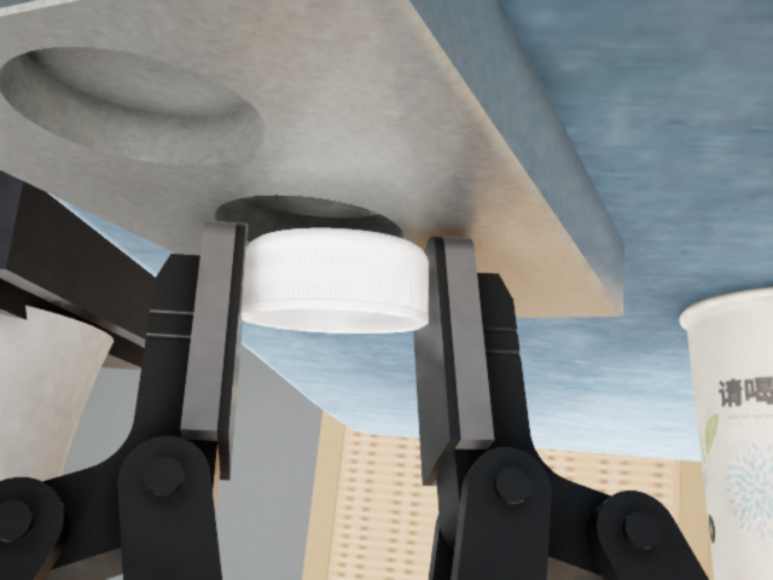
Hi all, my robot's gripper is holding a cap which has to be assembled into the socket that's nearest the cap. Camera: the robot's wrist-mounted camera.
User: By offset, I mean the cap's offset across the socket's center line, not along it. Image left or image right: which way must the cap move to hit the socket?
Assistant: Image left

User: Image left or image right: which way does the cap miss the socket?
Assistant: Image right

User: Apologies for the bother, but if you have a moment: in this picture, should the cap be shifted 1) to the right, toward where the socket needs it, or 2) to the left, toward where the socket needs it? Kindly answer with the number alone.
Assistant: 2

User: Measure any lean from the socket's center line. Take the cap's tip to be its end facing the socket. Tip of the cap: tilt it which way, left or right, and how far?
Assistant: 3° to the right

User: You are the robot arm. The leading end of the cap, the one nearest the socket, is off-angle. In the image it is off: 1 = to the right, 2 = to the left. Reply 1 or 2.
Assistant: 2

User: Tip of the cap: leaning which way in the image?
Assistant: Left

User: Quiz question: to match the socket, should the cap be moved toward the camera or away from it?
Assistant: Away from it

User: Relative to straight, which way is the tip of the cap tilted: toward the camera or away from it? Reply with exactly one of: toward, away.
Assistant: toward
